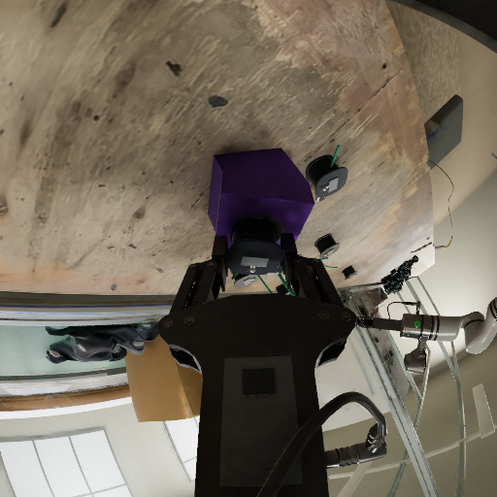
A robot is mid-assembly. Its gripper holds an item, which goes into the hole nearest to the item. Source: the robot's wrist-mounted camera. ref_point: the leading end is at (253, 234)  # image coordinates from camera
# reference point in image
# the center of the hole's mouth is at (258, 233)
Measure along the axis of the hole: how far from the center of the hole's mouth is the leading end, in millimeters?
2.1 mm

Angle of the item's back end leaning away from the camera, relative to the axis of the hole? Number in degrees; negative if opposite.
-3

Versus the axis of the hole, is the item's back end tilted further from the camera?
no

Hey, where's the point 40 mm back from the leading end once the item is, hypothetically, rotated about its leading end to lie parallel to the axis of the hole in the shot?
(255, 287)

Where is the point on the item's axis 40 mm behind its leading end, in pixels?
(255, 285)

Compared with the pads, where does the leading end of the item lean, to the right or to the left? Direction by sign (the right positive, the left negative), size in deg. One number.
0

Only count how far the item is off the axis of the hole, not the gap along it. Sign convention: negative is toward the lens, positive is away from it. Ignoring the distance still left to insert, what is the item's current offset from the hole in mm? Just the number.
-2.0

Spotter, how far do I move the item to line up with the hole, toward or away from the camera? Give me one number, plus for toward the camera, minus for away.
-2.0 mm

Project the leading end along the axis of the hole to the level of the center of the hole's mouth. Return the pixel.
(253, 231)

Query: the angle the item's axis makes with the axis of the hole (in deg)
3°
